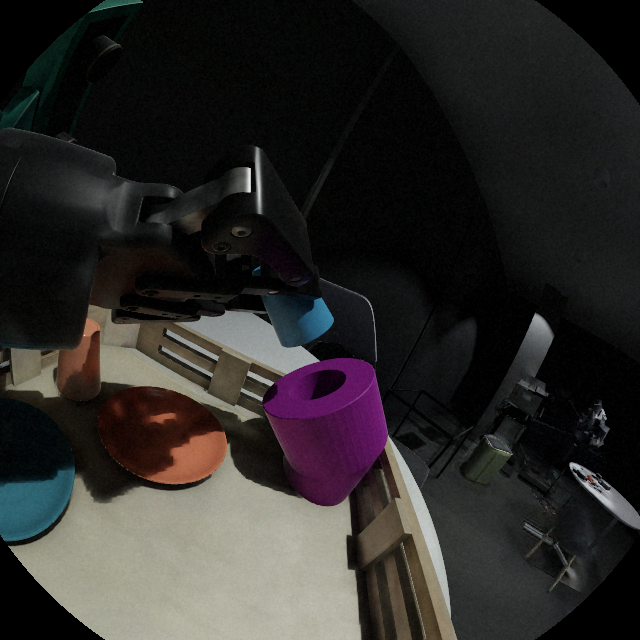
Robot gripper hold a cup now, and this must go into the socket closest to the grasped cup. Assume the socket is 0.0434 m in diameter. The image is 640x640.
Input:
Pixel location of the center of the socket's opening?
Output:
x=317, y=383
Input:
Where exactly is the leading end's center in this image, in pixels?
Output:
x=306, y=330
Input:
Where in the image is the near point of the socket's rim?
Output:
x=321, y=397
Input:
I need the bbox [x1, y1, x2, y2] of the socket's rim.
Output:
[288, 369, 346, 400]
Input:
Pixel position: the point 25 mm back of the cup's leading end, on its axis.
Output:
x=291, y=299
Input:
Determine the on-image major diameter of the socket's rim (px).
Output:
59 px
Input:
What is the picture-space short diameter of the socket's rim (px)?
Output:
26 px
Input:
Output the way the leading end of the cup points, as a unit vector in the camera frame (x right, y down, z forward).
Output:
[0.41, 0.85, 0.34]
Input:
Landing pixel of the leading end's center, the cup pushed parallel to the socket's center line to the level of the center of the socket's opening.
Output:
x=322, y=379
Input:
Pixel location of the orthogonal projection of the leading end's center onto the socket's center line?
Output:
x=301, y=334
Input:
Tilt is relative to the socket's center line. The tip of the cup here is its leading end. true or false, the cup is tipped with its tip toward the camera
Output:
false
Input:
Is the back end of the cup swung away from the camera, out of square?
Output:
No
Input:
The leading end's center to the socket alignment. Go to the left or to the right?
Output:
Left
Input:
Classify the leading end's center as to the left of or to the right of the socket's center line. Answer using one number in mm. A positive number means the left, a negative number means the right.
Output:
-5
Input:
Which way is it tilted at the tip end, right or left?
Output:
right
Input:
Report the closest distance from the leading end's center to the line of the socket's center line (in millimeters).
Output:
6 mm
